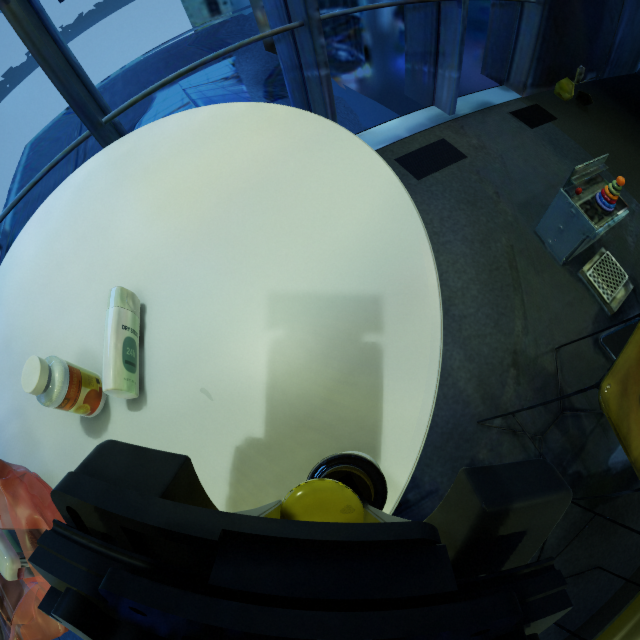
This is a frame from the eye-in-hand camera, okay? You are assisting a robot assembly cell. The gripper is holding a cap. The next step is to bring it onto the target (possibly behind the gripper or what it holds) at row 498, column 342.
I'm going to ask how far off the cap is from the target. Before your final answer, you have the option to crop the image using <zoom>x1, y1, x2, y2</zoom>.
<zoom>240, 470, 380, 610</zoom>
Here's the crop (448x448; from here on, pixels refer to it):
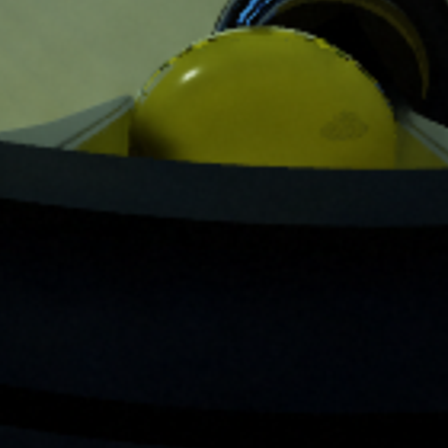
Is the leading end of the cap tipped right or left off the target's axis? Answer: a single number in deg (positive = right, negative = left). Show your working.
Leading end at (261,148)
10 mm back along its center line: (261,161)
If it were straight, that would be at (251,162)
The difference has a component of 9.4 px right
At about 6.9 px/mm, that's 9.4 / 6.9 = 1.4 mm
Its rear end leans asin(1.4 / 10) = 8° that way, so its leading end points left
Answer: -8
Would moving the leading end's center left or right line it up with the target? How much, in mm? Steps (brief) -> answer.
Leading end at (261,148), target at (326,92)
Gap along the axis ≈ 11.0 mm
Pushed straight on, it lands at (271,135)
Its miss has a component of 54.8 px left
Scale that way ≈ 6.13 px/mm
Offset = 54.8 / 6.13 = 8.9 mm
Answer: right, 8.9 mm
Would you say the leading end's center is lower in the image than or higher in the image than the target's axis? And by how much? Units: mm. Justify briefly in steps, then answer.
Leading end at (261,148), target at (326,92)
Gap along the axis ≈ 11.0 mm
Pushed straight on, it lands at (271,135)
Its miss has a component of 43.5 px down in the image
Scale that way ≈ 5.74 px/mm
Offset = 43.5 / 5.74 = 7.6 mm
Answer: lower, 7.6 mm
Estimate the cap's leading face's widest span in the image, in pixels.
259 px
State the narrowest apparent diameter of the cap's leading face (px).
238 px
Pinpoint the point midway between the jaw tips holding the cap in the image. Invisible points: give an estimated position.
(256,124)
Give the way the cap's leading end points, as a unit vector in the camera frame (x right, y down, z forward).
[0.01, 0.40, 0.92]
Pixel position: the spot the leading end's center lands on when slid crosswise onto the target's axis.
(320,103)
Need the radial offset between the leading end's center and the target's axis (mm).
11.7 mm
